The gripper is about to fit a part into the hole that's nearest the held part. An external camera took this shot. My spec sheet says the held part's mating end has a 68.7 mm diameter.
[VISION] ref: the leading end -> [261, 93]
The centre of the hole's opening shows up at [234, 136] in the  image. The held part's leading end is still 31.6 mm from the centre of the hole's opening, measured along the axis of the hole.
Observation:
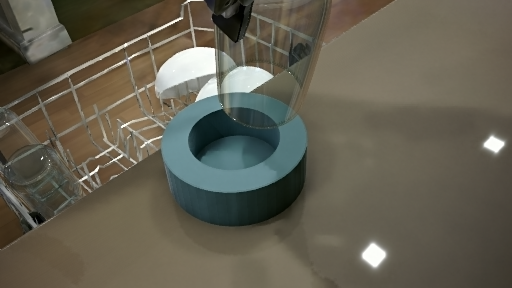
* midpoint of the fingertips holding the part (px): [268, 8]
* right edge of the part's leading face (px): [303, 93]
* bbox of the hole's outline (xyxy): [188, 107, 280, 170]
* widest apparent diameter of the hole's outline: 92 px
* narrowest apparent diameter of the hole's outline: 62 px
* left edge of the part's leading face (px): [217, 94]
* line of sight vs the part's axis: 39°
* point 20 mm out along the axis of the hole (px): [232, 117]
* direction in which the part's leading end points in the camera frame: [-0.07, 0.54, 0.84]
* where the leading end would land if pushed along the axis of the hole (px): [262, 125]
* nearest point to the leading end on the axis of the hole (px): [231, 105]
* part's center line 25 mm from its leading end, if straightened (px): [259, 66]
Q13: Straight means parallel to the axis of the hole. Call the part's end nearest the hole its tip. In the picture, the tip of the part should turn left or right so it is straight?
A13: right
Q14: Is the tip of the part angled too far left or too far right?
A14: Too far left
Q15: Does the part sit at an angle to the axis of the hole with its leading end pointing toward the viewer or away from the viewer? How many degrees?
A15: 14° away
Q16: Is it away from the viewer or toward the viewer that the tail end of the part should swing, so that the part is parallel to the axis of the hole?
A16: away
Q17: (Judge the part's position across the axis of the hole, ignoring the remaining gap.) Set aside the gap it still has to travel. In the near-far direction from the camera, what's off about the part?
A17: It's too far from the camera.
